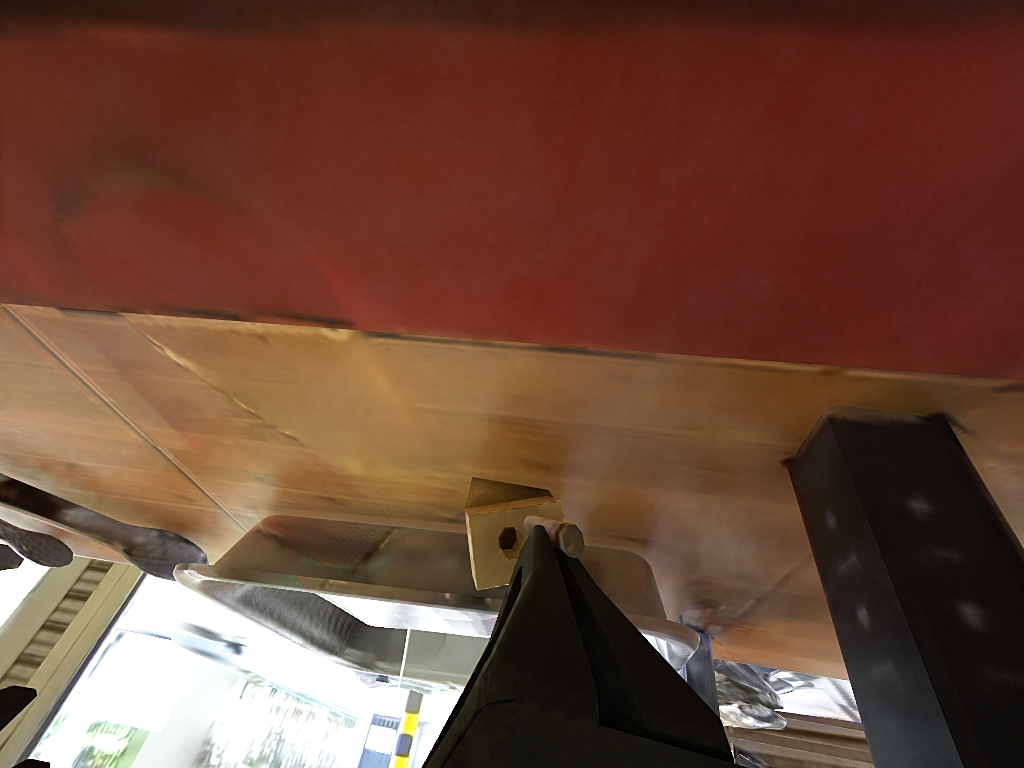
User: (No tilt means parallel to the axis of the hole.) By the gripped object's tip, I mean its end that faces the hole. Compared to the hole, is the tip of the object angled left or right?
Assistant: Left.

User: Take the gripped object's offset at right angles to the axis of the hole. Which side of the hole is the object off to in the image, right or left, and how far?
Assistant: Right, 1.6 mm

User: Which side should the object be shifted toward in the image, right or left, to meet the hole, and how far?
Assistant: Left, 1.6 mm

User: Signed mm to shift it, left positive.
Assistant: 1.6 mm

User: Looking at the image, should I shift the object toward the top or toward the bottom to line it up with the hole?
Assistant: Shift it toward the bottom of the image.

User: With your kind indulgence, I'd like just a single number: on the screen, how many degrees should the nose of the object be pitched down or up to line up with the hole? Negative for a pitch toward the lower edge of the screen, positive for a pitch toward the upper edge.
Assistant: +4°

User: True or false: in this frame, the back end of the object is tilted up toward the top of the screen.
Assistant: True

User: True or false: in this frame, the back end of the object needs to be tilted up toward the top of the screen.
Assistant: False
